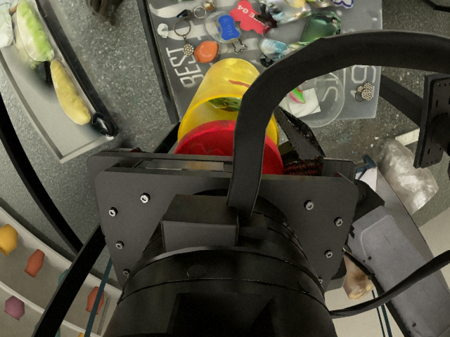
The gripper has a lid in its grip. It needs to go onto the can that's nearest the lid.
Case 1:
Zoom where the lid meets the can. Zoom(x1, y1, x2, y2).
zoom(150, 40, 340, 230)
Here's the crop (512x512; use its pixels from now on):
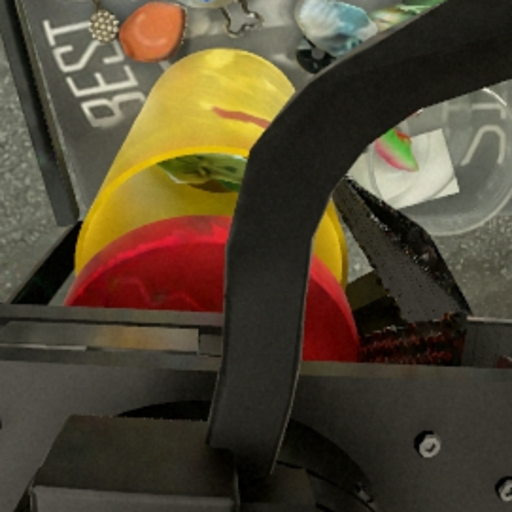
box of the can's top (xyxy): [74, 146, 348, 382]
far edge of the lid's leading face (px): (200, 452)
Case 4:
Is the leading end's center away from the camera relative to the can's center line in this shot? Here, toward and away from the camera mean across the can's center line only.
yes
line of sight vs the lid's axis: 38°
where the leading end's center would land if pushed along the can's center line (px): (207, 321)
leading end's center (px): (206, 350)
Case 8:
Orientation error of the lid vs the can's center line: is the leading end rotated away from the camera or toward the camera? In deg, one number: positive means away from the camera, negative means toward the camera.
0
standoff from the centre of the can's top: 14.8 mm
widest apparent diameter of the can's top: 274 px
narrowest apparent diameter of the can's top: 236 px
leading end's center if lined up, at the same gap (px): (209, 305)
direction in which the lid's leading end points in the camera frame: [0.03, -0.60, 0.80]
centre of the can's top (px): (211, 278)
